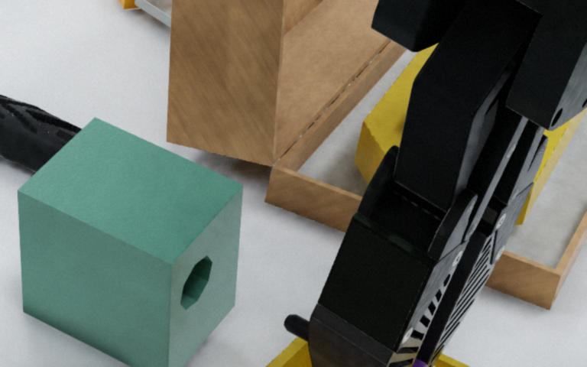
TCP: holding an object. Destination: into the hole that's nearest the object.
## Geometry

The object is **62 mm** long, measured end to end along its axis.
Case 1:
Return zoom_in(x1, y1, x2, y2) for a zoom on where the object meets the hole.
zoom_in(130, 160, 320, 350)
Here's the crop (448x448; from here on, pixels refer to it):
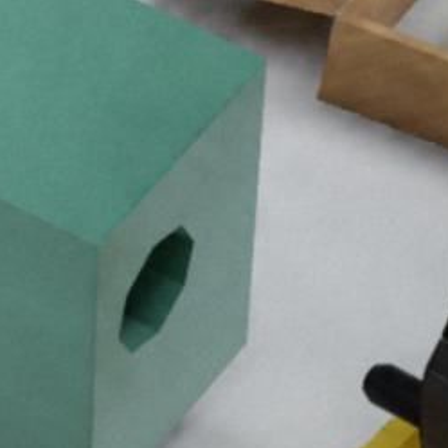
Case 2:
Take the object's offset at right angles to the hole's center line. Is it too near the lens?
No
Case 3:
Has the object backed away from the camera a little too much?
Yes
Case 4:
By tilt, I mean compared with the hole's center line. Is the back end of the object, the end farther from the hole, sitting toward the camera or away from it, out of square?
Toward the camera
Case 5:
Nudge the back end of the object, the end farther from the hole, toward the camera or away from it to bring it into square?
Away from it
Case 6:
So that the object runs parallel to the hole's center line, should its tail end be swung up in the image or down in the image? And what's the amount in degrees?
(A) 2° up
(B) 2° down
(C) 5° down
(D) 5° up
A
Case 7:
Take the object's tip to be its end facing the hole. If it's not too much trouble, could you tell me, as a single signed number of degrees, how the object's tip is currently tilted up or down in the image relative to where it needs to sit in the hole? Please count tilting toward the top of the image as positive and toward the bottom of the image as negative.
+2°
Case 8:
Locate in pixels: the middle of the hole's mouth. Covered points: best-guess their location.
[156, 289]
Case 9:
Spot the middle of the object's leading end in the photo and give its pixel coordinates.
[369, 377]
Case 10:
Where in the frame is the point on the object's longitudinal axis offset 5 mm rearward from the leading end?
[400, 394]
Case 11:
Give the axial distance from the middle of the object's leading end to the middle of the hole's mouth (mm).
32.1 mm
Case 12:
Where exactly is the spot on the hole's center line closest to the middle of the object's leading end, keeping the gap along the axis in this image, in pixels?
[360, 387]
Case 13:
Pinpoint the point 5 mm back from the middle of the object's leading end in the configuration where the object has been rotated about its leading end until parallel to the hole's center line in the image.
[401, 392]
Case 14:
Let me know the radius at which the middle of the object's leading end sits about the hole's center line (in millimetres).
2.4 mm
